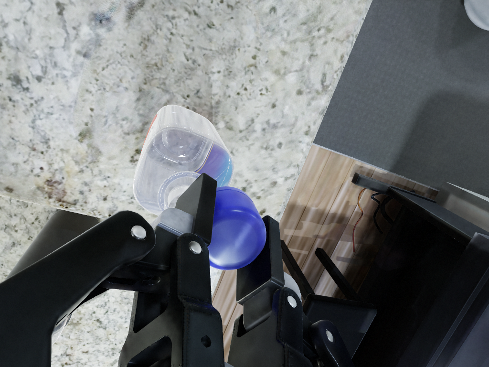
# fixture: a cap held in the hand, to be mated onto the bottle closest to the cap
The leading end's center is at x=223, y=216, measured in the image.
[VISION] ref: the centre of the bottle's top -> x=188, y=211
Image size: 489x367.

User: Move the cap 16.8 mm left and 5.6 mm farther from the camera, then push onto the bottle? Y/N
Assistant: Yes. It's already straight, so go ahead.

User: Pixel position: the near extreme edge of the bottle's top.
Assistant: x=183, y=190

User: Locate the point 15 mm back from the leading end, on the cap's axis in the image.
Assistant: x=229, y=232

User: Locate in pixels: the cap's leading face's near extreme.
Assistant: x=218, y=186

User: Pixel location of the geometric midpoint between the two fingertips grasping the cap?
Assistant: x=229, y=211

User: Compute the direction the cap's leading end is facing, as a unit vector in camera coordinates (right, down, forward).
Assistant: [-0.21, -0.35, 0.91]

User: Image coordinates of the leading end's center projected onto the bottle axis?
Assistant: x=190, y=234

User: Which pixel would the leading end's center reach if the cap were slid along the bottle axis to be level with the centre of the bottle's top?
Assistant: x=217, y=195
